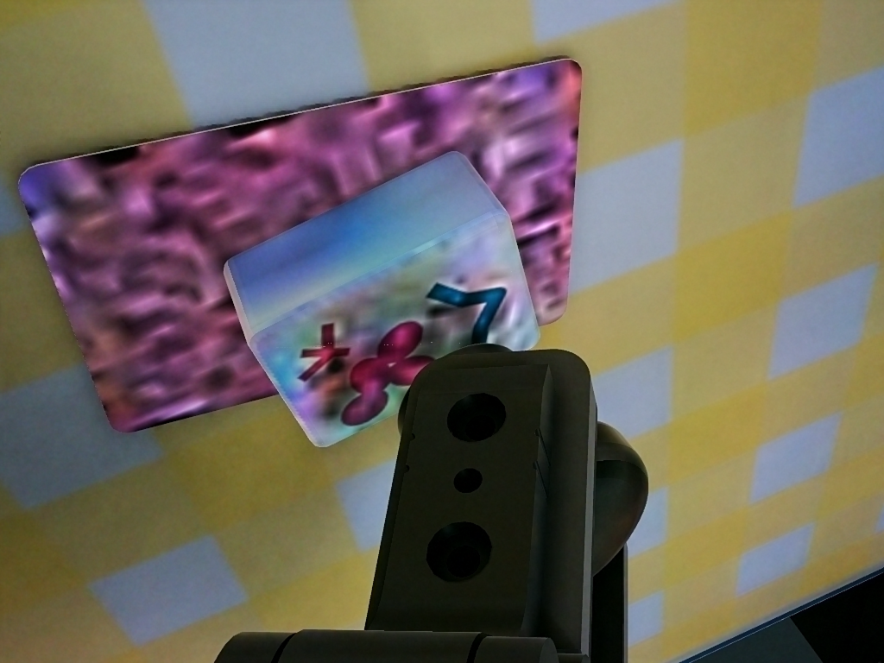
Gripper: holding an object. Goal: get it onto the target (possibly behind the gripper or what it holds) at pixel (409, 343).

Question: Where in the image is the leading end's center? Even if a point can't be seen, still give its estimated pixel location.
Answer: [460, 397]

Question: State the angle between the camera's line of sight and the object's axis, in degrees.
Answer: 51°

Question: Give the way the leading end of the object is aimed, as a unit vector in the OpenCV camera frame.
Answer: [-0.43, -0.60, 0.68]

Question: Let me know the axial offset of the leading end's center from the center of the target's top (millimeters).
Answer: 12.8 mm

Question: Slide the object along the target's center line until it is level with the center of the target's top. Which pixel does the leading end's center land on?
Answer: [429, 342]

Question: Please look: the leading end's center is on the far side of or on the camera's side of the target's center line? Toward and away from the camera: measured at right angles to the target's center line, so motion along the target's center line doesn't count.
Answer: far side

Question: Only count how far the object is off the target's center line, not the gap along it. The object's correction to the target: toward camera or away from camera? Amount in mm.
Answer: Toward camera, 2.0 mm.

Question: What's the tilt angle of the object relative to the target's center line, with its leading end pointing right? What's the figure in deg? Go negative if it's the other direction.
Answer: -4

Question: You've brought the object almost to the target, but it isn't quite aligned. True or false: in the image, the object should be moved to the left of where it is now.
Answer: True

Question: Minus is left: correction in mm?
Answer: -2.9 mm

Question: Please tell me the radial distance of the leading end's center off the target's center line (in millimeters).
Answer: 3.5 mm
